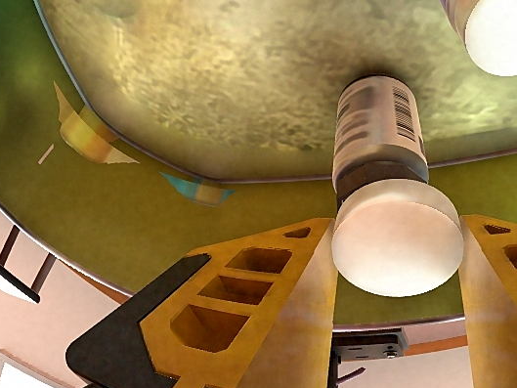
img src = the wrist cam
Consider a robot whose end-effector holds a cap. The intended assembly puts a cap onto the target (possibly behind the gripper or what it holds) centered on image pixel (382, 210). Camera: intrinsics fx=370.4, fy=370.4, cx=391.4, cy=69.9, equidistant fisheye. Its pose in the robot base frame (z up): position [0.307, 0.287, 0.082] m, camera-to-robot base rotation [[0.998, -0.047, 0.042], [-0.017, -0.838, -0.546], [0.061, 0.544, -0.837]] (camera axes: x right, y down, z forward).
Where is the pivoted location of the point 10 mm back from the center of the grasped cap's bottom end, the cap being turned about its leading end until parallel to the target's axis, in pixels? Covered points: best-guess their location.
[400, 261]
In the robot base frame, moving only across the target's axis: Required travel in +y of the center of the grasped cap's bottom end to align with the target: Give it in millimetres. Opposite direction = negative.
-2.0
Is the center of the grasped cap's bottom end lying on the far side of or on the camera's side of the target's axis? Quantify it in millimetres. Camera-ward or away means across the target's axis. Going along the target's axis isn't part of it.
1.9 mm to the camera's side
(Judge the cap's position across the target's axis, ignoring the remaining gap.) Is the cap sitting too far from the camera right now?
No
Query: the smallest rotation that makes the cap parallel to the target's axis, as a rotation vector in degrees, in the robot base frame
[19, 4, 0]
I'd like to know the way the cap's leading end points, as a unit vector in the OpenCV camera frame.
[0.01, -0.25, 0.97]
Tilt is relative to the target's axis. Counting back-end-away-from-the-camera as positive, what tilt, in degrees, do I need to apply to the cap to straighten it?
19 degrees
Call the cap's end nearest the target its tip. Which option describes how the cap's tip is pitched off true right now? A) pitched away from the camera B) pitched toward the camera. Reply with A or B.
A
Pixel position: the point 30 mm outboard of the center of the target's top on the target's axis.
[388, 308]
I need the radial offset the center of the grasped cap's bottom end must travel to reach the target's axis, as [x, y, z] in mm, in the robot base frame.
[-3.8, -2.0, 0.0]
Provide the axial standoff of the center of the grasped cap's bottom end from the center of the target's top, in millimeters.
7.9
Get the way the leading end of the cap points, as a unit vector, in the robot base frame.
[0.06, -0.32, -0.94]
